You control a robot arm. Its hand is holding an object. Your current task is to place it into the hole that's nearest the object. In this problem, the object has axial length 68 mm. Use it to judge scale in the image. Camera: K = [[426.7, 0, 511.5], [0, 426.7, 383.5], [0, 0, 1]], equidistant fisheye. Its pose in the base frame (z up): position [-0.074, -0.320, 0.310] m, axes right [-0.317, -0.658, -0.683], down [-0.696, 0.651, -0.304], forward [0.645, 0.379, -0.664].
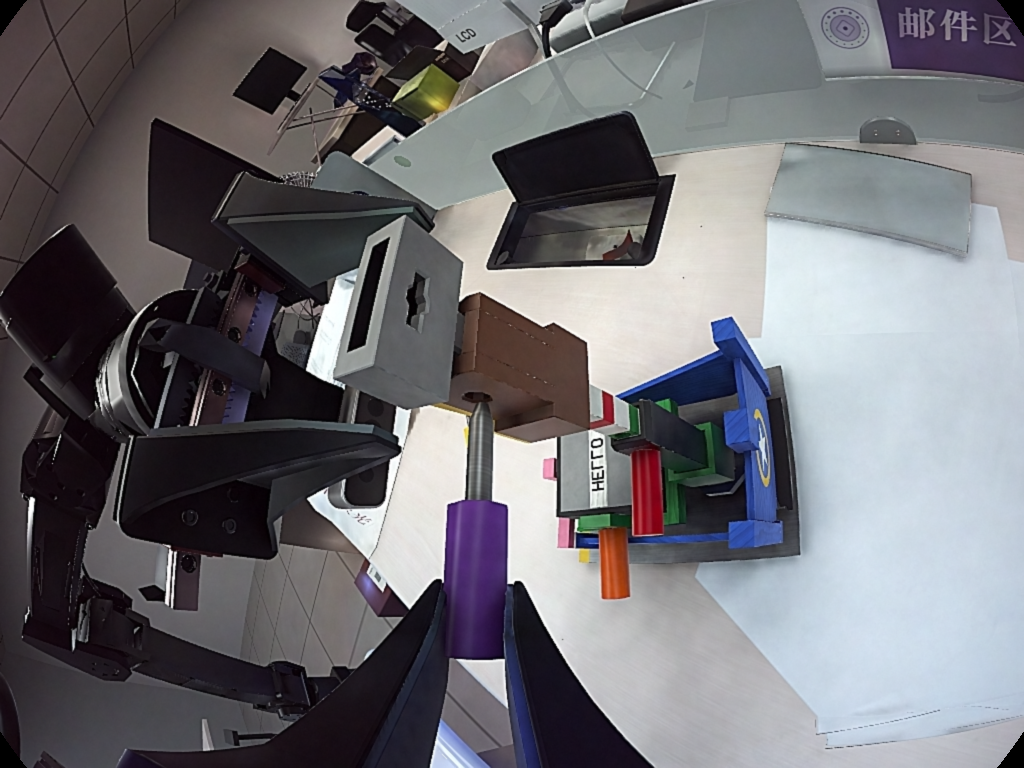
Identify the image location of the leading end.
[482, 404]

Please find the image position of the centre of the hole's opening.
[476, 397]

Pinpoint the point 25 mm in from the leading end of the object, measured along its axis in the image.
[478, 489]

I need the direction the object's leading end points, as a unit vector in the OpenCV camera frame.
[0.00, -0.85, 0.52]

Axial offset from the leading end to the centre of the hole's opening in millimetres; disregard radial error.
2.6 mm

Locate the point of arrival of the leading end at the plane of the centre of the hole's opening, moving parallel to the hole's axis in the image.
[482, 395]

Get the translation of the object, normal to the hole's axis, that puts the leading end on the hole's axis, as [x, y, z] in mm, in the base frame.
[1.1, 2.0, 0.1]

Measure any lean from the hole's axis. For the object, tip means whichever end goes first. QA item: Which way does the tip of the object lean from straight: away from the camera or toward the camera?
The tip leans 9° away from the camera.

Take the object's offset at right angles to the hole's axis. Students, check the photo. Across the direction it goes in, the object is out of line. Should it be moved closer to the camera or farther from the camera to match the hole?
Farther

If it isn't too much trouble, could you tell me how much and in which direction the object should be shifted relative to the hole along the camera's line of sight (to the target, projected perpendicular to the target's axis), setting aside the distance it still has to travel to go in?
1.7 mm away from the camera

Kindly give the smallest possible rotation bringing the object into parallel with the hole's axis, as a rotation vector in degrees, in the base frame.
[-2, -5, -7]

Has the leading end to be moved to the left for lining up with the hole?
Yes

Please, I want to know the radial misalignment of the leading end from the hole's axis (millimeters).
2.3 mm
